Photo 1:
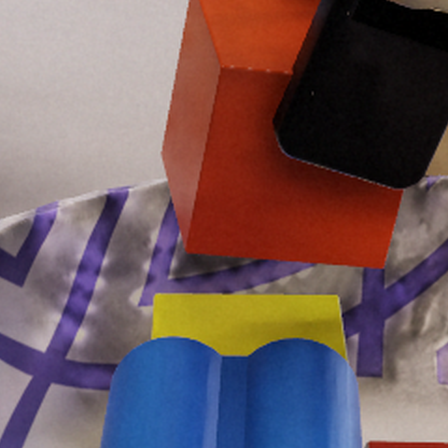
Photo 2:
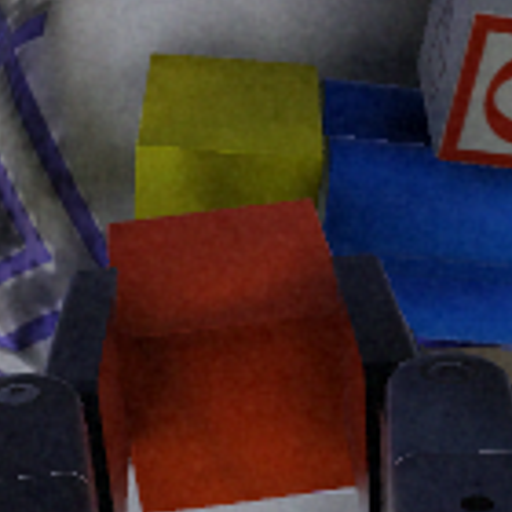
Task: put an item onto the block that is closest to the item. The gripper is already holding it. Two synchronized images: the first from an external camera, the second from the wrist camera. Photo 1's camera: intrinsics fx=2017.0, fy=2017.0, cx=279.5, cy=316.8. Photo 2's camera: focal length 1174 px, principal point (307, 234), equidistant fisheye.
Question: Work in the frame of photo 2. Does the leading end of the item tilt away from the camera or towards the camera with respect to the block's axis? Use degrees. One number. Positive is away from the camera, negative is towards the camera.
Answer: 9
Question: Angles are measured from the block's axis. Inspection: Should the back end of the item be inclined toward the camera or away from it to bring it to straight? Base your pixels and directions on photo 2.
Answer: The back end should be inclined 9° away from the camera.
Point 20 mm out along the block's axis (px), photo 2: (221, 311)
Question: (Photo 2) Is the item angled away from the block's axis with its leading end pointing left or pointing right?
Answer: Left
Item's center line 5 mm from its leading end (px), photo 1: (275, 180)
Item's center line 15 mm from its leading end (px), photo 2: (229, 356)
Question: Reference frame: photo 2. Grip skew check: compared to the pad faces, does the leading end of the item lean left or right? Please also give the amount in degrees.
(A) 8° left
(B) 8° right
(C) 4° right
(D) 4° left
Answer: D
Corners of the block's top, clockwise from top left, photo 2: (134, 145), (325, 158), (304, 299), (131, 289)
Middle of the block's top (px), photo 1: (248, 333)
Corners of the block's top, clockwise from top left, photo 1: (152, 291), (339, 292), (352, 378), (148, 378)
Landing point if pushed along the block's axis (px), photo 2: (221, 213)
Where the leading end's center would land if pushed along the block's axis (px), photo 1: (266, 331)
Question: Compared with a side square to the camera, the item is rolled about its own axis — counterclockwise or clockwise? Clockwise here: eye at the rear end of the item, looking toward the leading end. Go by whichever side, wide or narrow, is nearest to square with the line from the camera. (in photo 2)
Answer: Clockwise
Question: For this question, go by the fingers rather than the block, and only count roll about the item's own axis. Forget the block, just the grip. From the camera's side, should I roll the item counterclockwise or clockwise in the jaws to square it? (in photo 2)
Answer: clockwise
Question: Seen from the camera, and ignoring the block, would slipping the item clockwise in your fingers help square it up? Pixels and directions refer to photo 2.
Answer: Yes
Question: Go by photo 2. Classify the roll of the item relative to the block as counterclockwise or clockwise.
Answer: Counterclockwise
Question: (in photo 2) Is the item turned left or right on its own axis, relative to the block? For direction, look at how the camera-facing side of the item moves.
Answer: Left
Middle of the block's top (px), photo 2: (224, 226)
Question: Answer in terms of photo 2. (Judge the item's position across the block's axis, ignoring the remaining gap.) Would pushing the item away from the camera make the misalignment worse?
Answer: No
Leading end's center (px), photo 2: (219, 296)
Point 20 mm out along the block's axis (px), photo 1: (250, 209)
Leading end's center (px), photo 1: (269, 210)
